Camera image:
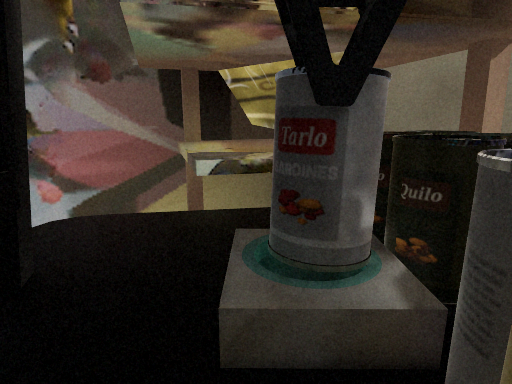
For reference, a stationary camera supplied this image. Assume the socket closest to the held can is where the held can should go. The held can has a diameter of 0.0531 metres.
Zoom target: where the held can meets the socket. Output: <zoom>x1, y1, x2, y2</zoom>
<zoom>200, 10, 500, 310</zoom>
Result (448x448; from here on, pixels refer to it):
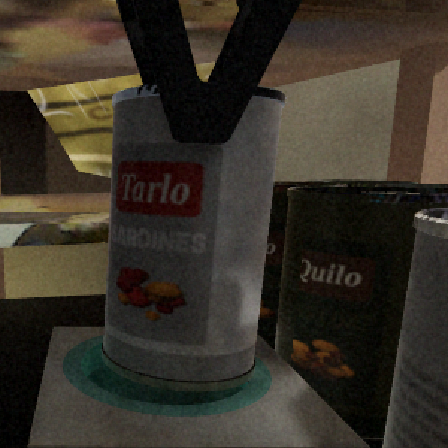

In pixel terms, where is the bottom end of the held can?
(175, 358)

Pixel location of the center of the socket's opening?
(163, 364)

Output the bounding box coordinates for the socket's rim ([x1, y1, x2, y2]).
[80, 335, 250, 404]

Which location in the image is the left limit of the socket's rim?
(82, 357)

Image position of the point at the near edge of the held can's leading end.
(175, 390)

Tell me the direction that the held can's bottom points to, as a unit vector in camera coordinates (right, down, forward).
[-0.03, 0.98, 0.20]

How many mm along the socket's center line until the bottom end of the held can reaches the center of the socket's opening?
2.5 mm

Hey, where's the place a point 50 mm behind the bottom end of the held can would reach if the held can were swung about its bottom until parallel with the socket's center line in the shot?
(182, 217)

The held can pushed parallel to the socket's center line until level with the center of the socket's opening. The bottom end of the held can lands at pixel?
(175, 364)

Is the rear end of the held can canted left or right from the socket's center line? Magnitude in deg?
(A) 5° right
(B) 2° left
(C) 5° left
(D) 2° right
D

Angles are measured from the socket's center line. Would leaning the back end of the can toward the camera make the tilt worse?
No

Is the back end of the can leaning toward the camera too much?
No
